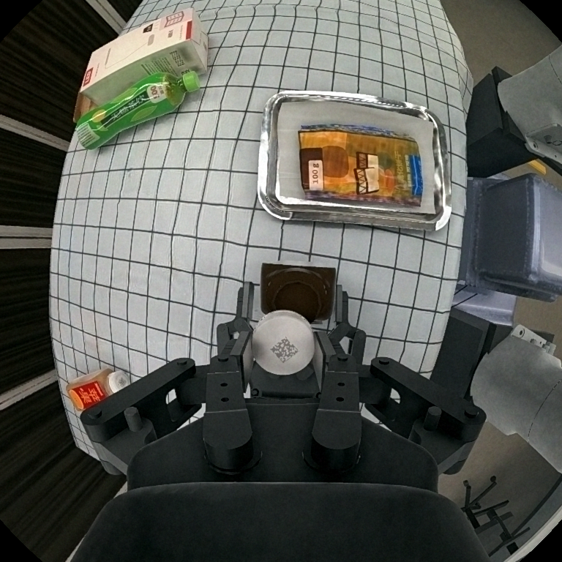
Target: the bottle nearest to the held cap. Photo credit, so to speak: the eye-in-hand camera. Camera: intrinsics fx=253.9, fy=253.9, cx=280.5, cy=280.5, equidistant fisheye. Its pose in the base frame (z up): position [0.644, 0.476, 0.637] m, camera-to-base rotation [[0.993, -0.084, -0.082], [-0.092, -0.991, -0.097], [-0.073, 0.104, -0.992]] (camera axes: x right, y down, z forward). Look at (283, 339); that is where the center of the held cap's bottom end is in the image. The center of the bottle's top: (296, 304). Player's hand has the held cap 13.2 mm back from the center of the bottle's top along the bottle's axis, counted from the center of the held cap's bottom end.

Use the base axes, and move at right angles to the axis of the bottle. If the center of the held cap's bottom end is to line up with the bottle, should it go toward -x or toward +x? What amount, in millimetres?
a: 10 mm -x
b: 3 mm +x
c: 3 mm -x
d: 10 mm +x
d

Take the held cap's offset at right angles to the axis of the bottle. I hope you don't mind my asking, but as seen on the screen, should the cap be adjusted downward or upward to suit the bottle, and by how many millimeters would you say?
Upward, 20 mm

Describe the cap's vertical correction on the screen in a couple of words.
Move it up

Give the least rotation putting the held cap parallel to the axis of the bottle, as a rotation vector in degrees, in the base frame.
[-1, -3, 0]

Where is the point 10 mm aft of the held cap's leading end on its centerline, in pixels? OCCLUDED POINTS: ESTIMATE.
(283, 345)

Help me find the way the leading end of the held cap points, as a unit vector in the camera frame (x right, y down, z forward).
[0.02, -0.12, 0.99]

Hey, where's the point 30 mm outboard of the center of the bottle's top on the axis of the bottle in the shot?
(295, 315)

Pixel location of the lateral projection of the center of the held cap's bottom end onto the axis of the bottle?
(296, 309)

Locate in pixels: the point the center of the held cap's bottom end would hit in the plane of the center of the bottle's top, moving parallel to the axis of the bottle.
(284, 333)

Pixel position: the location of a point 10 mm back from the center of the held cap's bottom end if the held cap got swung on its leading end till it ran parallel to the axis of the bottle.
(282, 345)

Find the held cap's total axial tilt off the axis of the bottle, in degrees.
3
